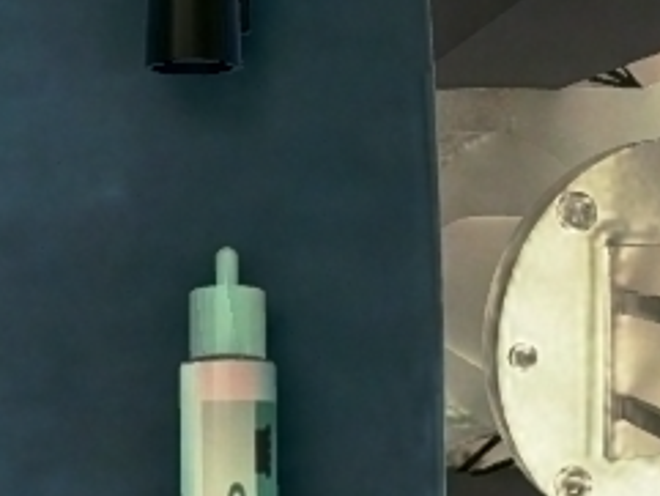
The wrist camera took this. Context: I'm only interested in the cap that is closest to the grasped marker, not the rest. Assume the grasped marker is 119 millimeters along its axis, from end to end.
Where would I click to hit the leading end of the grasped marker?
[226, 247]

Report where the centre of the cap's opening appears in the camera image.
[192, 68]

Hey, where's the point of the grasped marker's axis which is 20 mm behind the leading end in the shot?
[228, 364]

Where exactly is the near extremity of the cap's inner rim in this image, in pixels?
[191, 61]

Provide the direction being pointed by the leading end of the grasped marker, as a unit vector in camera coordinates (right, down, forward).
[-0.01, -0.99, 0.12]

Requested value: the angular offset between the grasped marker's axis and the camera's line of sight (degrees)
76

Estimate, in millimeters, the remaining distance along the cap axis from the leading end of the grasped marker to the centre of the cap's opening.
30.2 mm

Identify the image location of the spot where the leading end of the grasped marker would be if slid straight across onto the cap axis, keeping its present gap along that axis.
[194, 248]

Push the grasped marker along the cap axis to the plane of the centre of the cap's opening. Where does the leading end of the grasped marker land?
[225, 71]

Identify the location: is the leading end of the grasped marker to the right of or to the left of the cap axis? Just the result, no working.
right

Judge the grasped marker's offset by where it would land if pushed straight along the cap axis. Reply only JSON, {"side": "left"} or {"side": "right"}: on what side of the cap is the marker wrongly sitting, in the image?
{"side": "right"}

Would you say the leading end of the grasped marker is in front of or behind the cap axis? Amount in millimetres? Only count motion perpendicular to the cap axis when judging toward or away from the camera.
Hard to tell from this view: somewhere between 4.0 mm in front and 9.0 mm behind. I'd look again from closer, or from another side.

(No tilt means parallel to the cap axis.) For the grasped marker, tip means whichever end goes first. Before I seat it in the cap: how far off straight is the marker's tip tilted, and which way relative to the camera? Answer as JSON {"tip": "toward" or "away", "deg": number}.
{"tip": "away", "deg": 15}

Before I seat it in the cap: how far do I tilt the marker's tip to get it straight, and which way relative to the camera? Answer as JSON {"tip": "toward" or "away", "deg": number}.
{"tip": "toward", "deg": 15}
